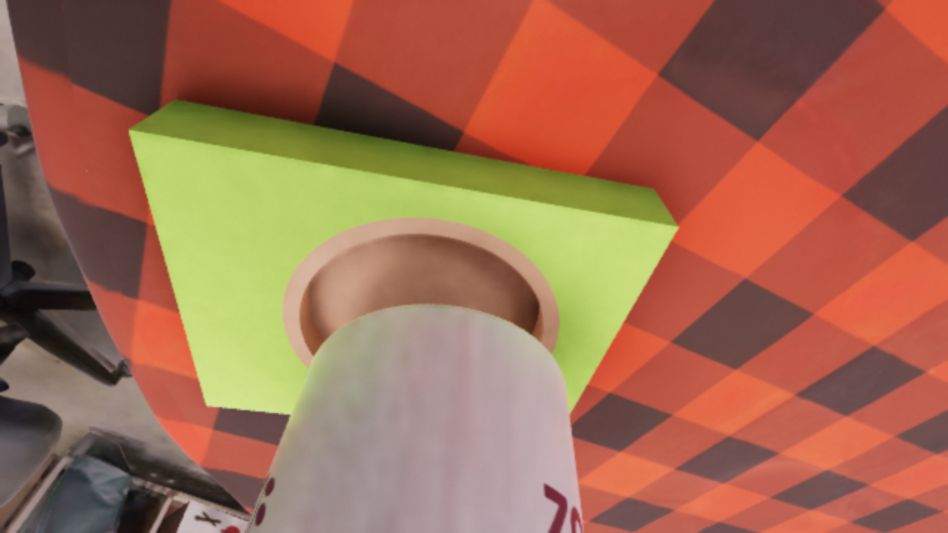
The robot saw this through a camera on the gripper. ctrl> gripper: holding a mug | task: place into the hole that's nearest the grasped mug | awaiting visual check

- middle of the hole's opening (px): (422, 335)
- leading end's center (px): (438, 390)
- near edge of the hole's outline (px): (429, 234)
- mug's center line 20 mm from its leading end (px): (432, 448)
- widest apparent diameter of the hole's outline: 244 px
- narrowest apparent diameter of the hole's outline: 172 px
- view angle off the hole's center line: 48°
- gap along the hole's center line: 18.0 mm
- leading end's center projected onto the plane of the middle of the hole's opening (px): (441, 348)
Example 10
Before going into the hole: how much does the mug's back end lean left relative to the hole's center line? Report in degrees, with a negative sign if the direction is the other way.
2
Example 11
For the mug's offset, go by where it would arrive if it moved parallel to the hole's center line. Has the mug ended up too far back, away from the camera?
Yes
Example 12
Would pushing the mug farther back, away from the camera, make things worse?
Yes
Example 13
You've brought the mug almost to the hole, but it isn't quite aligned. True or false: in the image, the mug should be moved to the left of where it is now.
True
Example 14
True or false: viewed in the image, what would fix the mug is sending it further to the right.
False
